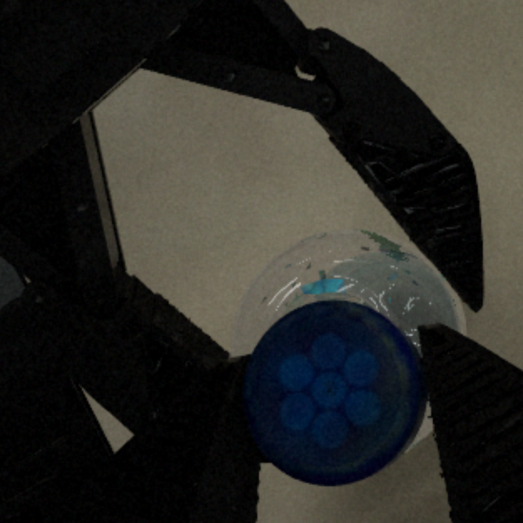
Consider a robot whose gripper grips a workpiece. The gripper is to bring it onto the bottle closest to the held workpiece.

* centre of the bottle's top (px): x=322, y=353
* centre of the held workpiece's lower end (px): x=344, y=390
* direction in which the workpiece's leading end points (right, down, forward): [0.09, 0.27, 0.96]
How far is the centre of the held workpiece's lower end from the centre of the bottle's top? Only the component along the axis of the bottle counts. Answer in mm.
Hard to tell from nearly end-on: probably 9 to 26 mm. A look from the side would settle it.
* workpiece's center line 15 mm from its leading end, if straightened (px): x=332, y=399
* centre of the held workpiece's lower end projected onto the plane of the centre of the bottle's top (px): x=353, y=384
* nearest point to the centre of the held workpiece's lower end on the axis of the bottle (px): x=309, y=356
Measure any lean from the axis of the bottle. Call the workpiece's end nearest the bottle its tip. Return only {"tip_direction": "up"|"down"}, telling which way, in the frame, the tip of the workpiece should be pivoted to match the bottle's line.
{"tip_direction": "up"}
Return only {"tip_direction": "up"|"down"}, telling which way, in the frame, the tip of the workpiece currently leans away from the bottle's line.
{"tip_direction": "down"}
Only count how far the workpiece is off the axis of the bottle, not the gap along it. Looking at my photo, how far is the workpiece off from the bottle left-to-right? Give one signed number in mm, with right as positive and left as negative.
+6.7 mm
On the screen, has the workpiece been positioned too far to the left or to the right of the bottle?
It has been positioned too far to the right.
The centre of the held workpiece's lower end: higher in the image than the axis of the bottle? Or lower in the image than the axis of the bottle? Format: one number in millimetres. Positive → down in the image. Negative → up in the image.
6.2
